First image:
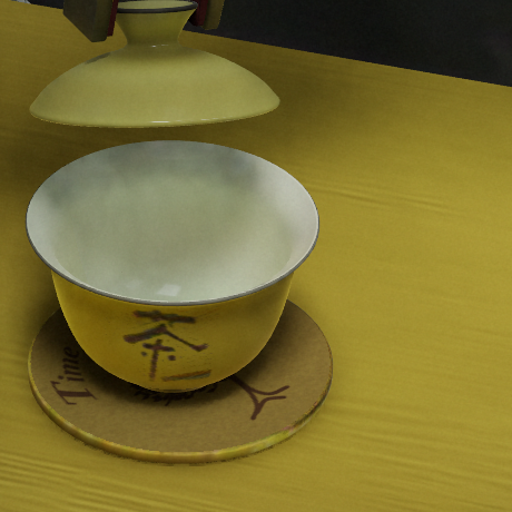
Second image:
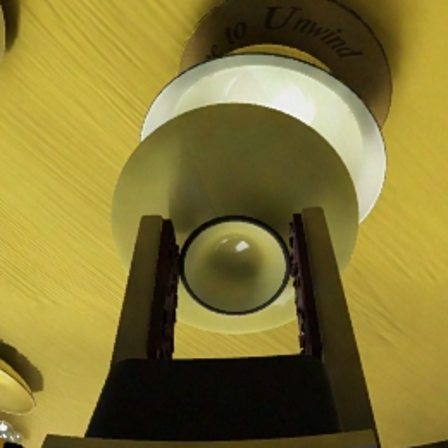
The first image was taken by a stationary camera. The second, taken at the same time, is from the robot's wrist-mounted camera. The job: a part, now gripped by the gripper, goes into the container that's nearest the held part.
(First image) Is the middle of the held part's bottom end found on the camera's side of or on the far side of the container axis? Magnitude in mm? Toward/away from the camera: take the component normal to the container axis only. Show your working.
The first image: leading end at (155, 108), container at (173, 218)
The second image: leading end at (235, 225), container at (260, 168)
Let g be the gap along the axis, d the offset away from the first image's camera, and s the offset to the right in the first image
s ≈ -5.6 mm
In the first image it looks 33.0 mm out along the axis: 0.83 g + 0.56 d = 33.0
In the second image it looks 18.4 mm out along the axis: 0.59 g - 0.76 d + 0.28 s = 18.4
Solving: g = 37.7 mm, d = 3.0 mm
Answer: 3.0 mm to the far side
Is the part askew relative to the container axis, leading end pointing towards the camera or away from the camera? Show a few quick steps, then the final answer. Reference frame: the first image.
If it were straight, the part would be seen about 59° from end-on
It's seen about 82° from end-on
Its tail end leans 82 - 59 = 23° away from the camera, so its leading end points towards the camera
Answer: Towards
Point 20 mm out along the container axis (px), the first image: (173, 163)
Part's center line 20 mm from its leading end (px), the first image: (152, 41)
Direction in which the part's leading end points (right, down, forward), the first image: [0.02, 0.97, 0.23]
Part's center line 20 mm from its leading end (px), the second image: (234, 251)
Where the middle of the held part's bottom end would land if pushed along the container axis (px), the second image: (250, 155)
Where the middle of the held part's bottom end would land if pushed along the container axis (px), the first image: (155, 212)
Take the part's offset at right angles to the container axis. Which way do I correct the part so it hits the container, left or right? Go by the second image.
right
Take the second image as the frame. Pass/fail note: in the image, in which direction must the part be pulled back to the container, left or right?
Right
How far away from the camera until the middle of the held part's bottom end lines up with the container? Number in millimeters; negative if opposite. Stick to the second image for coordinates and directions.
4.7
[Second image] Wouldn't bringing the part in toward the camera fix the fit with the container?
No
